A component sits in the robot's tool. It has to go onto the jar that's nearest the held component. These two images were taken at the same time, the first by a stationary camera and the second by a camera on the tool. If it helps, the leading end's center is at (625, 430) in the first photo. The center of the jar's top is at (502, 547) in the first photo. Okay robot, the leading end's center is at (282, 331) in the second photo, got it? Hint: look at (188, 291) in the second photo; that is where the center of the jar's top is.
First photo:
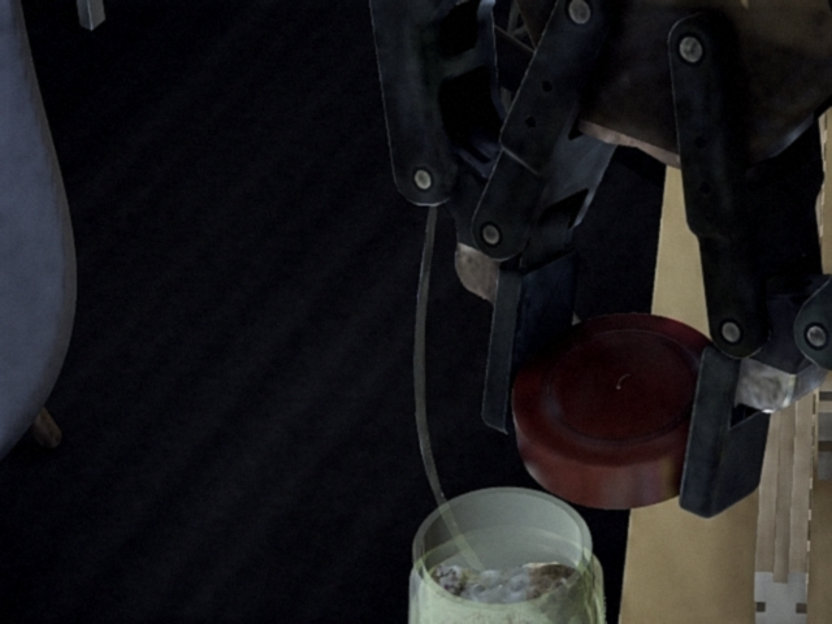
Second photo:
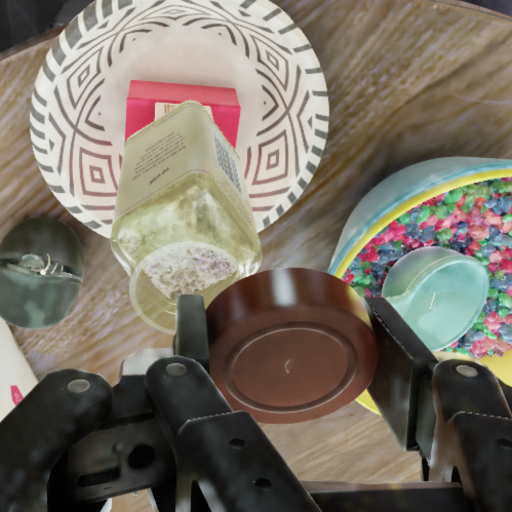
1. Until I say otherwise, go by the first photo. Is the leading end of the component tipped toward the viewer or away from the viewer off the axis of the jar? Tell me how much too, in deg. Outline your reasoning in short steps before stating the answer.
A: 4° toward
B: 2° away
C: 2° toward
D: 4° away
If it were straight, the component would be seen about 49° from end-on
It's seen about 45° from end-on
Its rear end leans 49 - 45 = 4° toward the viewer, so its leading end points away from the viewer
Answer: D
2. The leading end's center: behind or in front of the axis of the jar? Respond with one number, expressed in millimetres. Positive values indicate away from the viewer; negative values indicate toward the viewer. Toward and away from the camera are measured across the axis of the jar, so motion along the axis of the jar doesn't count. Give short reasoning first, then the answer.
The first photo: leading end at (625, 430), jar at (502, 547)
The second photo: leading end at (282, 331), jar at (188, 291)
Let g be the gap along the axis, d the offset away from the first photo's camera, and s the offset to the right in the first photo
s ≈ 27.1 mm
In the first photo it looks 22.5 mm out along the axis: 0.73 g + 0.68 d - 0.02 s = 22.5
In the second photo it looks 11.6 mm out along the axis: 0.63 g - 0.66 d - 0.42 s = 11.6
Solving: g = 33.9 mm, d = -2.5 mm
Answer: -2.5
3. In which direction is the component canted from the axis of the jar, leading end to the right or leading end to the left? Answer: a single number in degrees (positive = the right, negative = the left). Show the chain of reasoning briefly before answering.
Leading end at (625, 430)
10 mm back along its center line: (622, 395)
If it were straight, that would be at (624, 393)
The difference has a component of 2.8 px to the left
At about 4.91 px/mm, that's 2.8 / 4.91 = 0.6 mm
Its rear end leans asin(0.6 / 10) = 3° that way, so its leading end points to the right
Answer: +3
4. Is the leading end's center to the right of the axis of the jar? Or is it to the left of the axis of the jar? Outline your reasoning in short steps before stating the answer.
Leading end at (625, 430), jar at (502, 547)
Gap along the axis ≈ 34.0 mm
Pushed straight on, it lands at (629, 550)
Its miss has a component of 127.1 px to the right
Scale that way ≈ 4.7 px/mm
Offset = 127.1 / 4.7 = 27.0 mm
Answer: Right
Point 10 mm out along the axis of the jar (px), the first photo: (499, 513)
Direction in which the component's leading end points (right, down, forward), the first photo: [0.12, 0.72, 0.68]
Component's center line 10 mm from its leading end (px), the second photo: (288, 362)
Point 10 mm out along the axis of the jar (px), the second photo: (189, 311)
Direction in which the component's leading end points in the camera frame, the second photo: [-0.03, -0.54, 0.84]
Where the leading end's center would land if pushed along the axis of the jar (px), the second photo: (264, 256)
